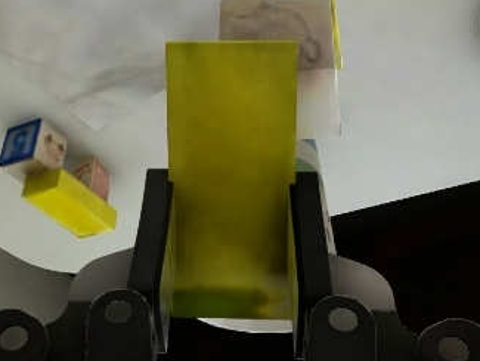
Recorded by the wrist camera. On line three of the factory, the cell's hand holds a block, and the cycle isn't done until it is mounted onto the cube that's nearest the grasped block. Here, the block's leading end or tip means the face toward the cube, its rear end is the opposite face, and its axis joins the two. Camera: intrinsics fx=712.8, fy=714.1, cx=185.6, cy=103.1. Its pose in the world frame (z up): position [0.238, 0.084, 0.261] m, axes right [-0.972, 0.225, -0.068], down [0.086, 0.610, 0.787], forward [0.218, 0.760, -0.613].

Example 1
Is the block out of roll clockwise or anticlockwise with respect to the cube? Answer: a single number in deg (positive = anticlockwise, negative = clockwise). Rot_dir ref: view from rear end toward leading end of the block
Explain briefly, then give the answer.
Across its leading end, its midline runs from [173, 143] to [292, 144]
Matched to the cube, that would run from [174, 150] to [291, 137]
So it's rolled about 9° clockwise
=> -9

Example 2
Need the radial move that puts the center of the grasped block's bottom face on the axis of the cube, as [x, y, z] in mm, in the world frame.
[-12.2, 0.4, 0.0]

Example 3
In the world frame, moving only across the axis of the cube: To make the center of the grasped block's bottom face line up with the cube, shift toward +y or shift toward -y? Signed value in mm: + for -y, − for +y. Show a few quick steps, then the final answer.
Move to the right ≈ 12.1 mm, along [-0.99, 0.15, 0.00]
Move away from the viewer ≈ -1.4 mm, along [0.15, 0.99, 0.00]
y: 12.1 × 0.15 + -1.4 × 0.99 = 0.4 mm
=> -0.4

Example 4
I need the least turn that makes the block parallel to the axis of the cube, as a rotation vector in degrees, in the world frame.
[-14, 3, 0]

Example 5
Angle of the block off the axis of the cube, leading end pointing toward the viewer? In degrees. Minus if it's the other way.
-14

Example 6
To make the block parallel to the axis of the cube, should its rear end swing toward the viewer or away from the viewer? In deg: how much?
away, 14°

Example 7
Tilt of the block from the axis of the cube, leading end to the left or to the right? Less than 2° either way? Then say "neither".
neither

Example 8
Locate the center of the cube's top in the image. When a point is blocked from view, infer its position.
[281, 109]

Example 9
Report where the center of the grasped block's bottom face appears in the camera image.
[232, 143]

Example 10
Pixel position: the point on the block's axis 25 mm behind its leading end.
[230, 218]

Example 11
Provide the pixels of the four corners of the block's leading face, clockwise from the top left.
[165, 41], [297, 40], [287, 228], [180, 226]

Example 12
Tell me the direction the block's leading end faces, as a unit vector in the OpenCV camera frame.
[0.07, -0.61, 0.79]

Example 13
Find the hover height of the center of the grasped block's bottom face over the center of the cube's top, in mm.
9.8 mm

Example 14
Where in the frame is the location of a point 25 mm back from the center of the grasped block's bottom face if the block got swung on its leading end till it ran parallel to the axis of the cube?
[229, 235]

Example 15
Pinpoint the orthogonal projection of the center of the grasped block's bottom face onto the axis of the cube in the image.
[282, 141]
